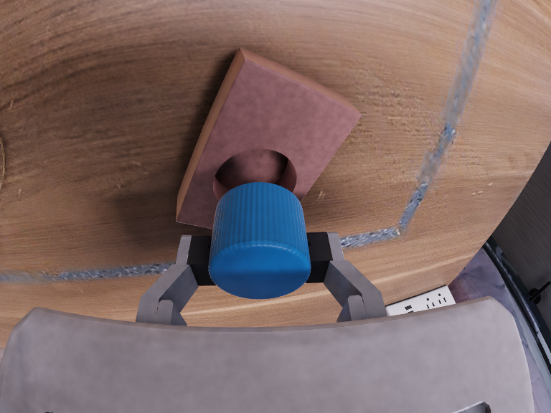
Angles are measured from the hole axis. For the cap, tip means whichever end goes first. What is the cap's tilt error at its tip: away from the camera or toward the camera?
The tip is off by 3° away from the camera.
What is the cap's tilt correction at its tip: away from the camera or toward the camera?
The tip needs 3° toward the camera.
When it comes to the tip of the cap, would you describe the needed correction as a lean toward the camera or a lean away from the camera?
Toward
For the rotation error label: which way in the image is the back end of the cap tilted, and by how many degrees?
Left, 9°
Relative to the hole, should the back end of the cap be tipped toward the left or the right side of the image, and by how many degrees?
Toward the right side, 9 degrees
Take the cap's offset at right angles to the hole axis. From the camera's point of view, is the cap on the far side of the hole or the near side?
The near side
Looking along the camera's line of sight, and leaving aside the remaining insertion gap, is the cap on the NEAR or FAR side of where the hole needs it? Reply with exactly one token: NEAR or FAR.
NEAR
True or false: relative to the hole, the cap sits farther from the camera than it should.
False
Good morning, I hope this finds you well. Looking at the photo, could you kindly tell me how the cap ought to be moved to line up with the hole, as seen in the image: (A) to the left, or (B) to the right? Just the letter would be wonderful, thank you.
B
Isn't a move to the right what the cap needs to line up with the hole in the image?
Yes
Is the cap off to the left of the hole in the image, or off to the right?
It's off to the left.
